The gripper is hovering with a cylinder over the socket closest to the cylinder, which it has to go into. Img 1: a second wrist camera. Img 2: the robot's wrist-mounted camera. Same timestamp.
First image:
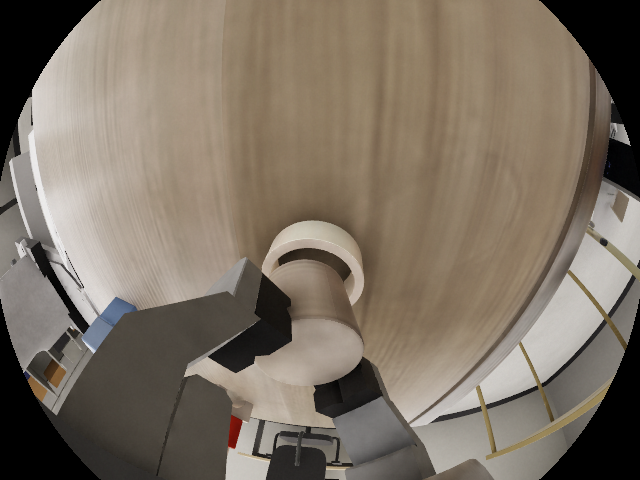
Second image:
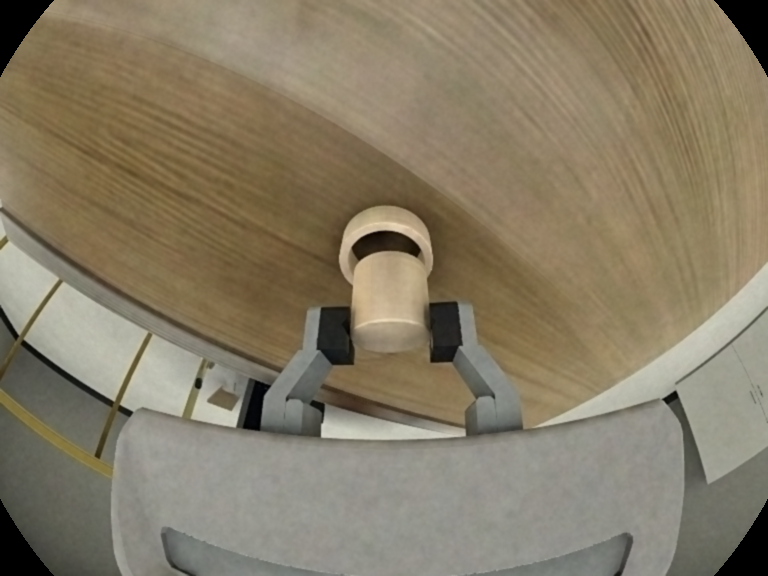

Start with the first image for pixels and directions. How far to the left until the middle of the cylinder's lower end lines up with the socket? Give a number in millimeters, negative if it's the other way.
-2
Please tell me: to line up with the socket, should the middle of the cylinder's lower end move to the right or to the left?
right
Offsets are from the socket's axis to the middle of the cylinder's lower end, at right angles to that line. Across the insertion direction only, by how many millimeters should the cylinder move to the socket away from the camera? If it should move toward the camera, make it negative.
+1 mm
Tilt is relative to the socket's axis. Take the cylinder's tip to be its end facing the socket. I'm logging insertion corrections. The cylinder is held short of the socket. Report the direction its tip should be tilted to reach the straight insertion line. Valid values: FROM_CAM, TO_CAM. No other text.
TO_CAM
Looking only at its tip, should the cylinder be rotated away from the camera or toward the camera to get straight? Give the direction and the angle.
Toward the camera, 10°
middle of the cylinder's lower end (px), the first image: (304, 294)
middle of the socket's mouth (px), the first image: (311, 284)
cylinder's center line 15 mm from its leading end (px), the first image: (306, 323)
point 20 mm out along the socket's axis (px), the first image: (304, 324)
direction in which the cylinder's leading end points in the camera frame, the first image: [-0.10, -0.38, 0.92]
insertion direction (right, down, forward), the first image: [0.08, -0.50, 0.86]
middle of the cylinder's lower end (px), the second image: (390, 272)
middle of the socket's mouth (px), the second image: (385, 263)
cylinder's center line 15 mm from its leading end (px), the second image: (390, 305)
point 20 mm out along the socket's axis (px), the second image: (384, 296)
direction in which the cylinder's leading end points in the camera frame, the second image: [0.00, -0.84, 0.54]
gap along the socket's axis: 7 mm
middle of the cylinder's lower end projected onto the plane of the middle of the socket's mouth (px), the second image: (390, 261)
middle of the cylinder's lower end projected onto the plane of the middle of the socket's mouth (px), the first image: (306, 281)
